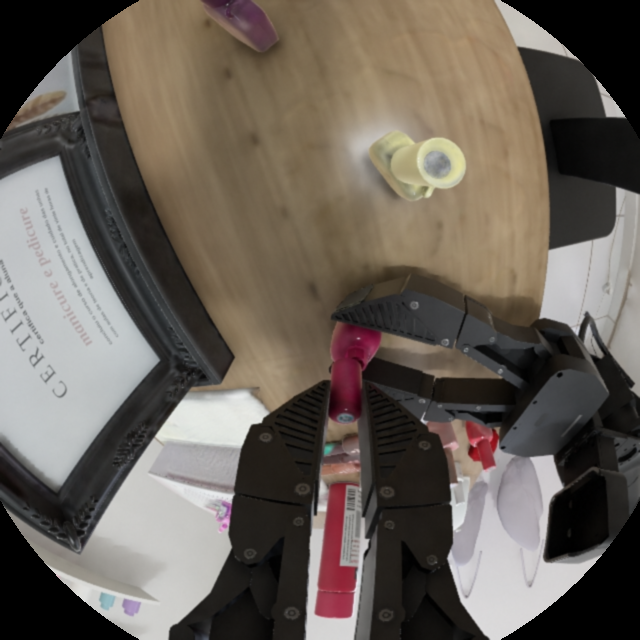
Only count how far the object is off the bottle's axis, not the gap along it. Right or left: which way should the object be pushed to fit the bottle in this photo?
It should be pushed to the right.

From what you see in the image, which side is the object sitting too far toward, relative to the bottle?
The left
